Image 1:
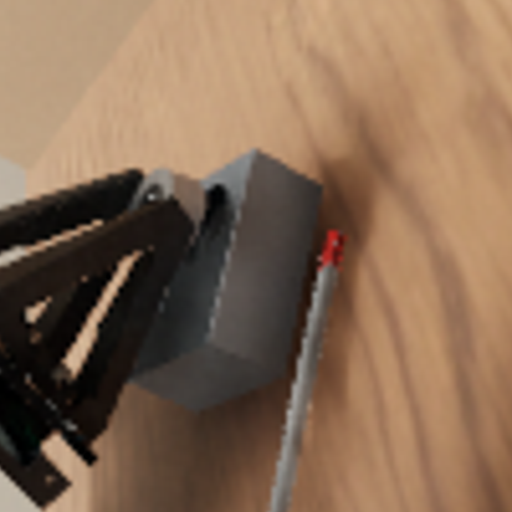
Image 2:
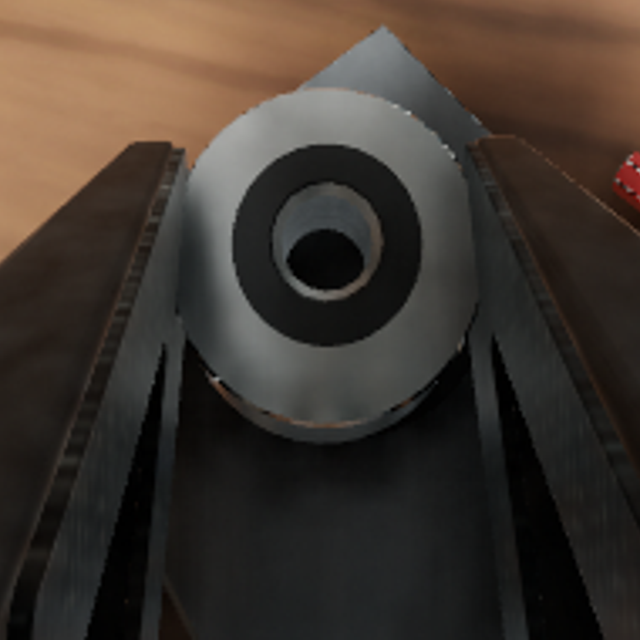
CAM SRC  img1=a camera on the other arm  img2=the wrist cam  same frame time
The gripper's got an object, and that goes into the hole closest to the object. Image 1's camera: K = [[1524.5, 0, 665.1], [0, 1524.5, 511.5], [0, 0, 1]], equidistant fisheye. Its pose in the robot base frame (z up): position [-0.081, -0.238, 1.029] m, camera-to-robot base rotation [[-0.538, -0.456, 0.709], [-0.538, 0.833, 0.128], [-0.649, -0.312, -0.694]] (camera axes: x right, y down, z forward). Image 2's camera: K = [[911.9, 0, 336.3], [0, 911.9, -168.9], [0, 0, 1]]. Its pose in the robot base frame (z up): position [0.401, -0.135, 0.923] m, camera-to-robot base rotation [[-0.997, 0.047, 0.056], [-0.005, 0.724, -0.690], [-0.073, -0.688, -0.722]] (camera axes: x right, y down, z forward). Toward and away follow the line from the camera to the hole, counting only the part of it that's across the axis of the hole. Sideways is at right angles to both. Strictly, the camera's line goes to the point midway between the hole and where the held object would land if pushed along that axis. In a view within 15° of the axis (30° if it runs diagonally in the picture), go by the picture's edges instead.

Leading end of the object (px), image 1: (182, 220)
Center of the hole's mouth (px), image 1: (202, 224)
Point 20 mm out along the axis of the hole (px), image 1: (155, 200)
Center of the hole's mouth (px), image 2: (352, 274)
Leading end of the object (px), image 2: (325, 274)
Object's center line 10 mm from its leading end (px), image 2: (326, 249)
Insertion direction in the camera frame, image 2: [0.07, 0.69, 0.72]
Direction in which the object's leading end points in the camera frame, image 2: [-0.03, 0.62, 0.78]
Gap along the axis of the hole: 6 mm
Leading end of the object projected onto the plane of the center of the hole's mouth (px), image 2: (329, 293)
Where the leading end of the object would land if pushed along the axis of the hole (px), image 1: (197, 227)
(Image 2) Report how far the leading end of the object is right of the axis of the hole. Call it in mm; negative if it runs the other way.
-3
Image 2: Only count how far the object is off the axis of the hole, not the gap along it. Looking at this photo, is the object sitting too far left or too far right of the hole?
It's sitting too far left.
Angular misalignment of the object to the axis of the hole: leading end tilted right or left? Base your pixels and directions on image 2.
Left
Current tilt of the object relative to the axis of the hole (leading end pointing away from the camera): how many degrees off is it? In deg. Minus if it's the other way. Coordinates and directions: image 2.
6.4
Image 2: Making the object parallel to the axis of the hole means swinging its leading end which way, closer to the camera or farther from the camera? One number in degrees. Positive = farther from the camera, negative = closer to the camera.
-6.4
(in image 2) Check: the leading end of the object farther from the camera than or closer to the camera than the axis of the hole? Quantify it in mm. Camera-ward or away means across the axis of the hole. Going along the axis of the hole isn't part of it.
Closer, 1 mm
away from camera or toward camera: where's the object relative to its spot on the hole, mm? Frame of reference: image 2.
toward camera, 1 mm
